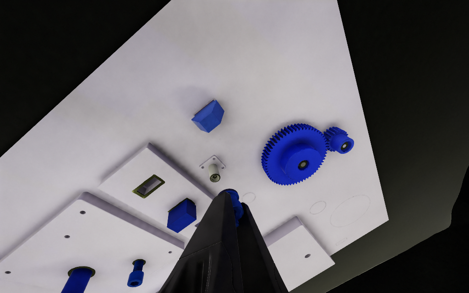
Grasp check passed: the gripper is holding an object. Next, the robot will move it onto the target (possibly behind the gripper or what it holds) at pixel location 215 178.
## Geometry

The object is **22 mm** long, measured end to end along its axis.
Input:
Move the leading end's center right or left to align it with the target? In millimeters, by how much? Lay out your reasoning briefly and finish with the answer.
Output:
Leading end at [227, 196], target at [215, 178]
Gap along the axis ≈ 25.6 mm
Pushed straight on, it lands at [221, 173]
Its miss has a component of 6.9 px right
Scale that way ≈ 1.27 px/mm
Offset = 6.9 / 1.27 = 5.4 mm
Answer: left, 5.4 mm
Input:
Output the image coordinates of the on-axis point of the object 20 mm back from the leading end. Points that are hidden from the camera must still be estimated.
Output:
[235, 222]
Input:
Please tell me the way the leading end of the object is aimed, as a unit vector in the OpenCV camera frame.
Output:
[-0.25, -0.46, 0.85]
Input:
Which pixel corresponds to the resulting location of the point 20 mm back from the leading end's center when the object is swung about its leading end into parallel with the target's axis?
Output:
[234, 222]
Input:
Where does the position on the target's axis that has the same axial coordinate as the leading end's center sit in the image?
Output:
[220, 202]
